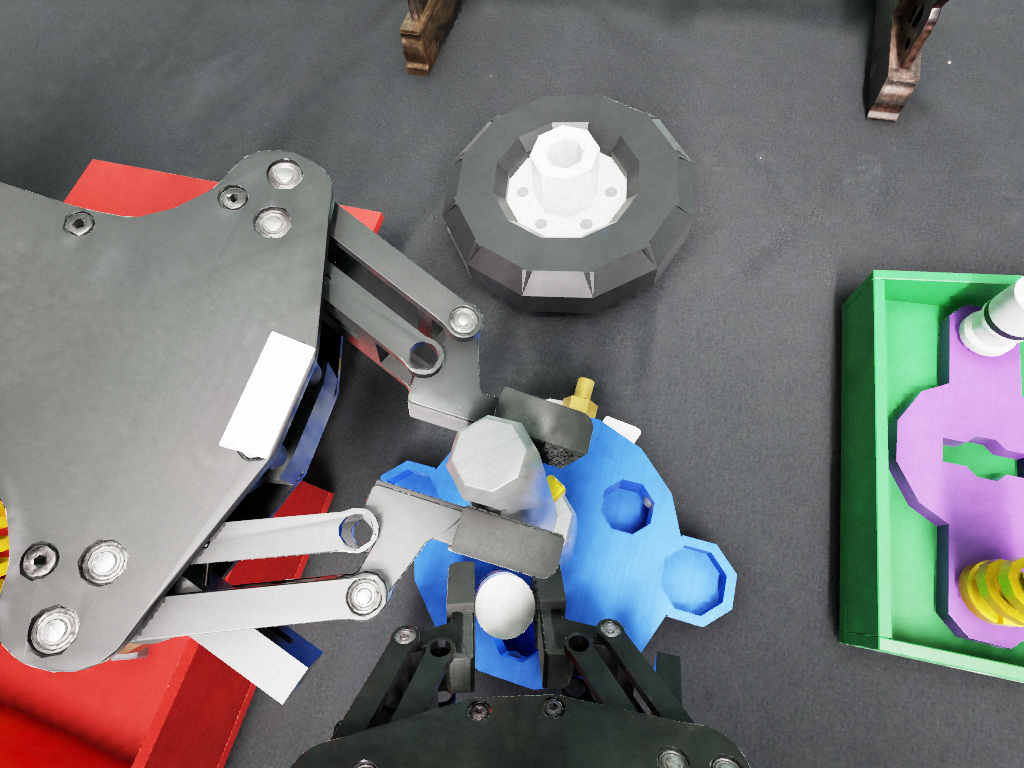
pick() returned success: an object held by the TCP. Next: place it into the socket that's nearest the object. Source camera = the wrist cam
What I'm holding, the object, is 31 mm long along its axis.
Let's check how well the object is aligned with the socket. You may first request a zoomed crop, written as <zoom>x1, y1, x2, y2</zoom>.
<zoom>380, 490, 610, 720</zoom>
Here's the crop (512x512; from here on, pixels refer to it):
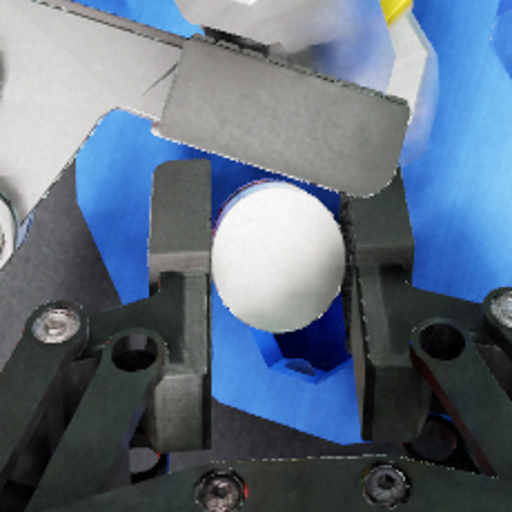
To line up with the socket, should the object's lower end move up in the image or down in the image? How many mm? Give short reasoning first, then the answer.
Leading end at (269, 239), socket at (308, 313)
Gap along the axis ≈ 5.8 mm
Pushed straight in, it lands at (273, 239)
Its miss has a component of 73.6 px up in the image
Scale that way ≈ 6.82 px/mm
Offset = 73.6 / 6.82 = 10.8 mm
Final answer: 10.8 mm down
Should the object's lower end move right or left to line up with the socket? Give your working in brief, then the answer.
Leading end at (269, 239), socket at (308, 313)
Gap along the axis ≈ 5.8 mm
Pushed straight in, it lands at (273, 239)
Its miss has a component of 35.1 px left
Scale that way ≈ 6.25 px/mm
Offset = 35.1 / 6.25 = 5.6 mm
Final answer: right
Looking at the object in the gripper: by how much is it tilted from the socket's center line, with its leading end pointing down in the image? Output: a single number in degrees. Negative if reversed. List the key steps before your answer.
Leading end at (269, 239)
30 mm back along its center line: (278, 257)
If it were straight, that would be at (238, 240)
The difference has a component of 17.7 px down in the image
At about 8.06 px/mm, that's 17.7 / 8.06 = 2.2 mm
Its back end leans asin(2.2 / 30) = 4° that way, so its leading end points up in the image
Final answer: -4
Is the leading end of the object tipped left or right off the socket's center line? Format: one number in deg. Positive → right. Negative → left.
-10
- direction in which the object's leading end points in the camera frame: [-0.06, 0.29, 0.96]
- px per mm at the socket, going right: 6.3
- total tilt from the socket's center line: 11 deg
